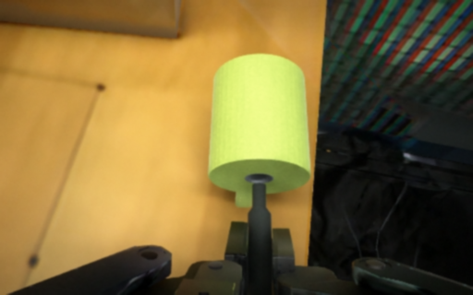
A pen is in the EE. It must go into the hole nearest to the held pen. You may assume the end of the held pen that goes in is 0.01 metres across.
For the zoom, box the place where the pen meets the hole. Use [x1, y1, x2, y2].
[210, 160, 310, 260]
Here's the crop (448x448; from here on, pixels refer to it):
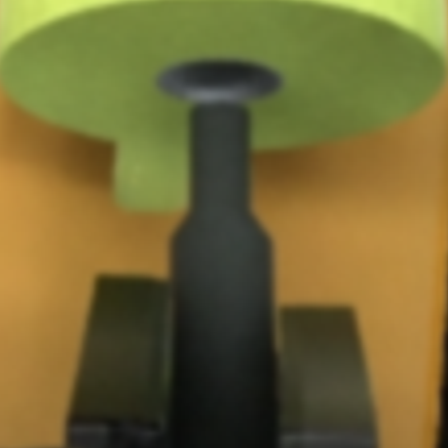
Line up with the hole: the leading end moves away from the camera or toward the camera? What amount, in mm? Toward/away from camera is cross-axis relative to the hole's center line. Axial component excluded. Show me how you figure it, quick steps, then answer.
Leading end at (219, 111), hole at (219, 81)
Gap along the axis ≈ 2.3 mm
Pushed straight in, it lands at (219, 89)
Its miss has a component of 7.2 px away from the camera
Scale that way ≈ 3.56 px/mm
Offset = 7.2 / 3.56 = 2.0 mm
Answer: 2.0 mm toward
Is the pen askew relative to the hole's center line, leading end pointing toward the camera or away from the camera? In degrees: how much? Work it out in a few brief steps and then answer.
If it were straight, the pen would be seen about 71° from end-on
It's seen about 70° from end-on
Its back end leans 71 - 70 = 1° toward the camera, so its leading end points away from the camera
Answer: 1° away
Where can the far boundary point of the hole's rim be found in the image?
(219, 102)
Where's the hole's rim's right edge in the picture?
(279, 82)
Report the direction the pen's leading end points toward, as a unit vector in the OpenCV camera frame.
[0.02, -0.90, 0.44]
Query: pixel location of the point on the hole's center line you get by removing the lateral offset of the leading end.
(219, 104)
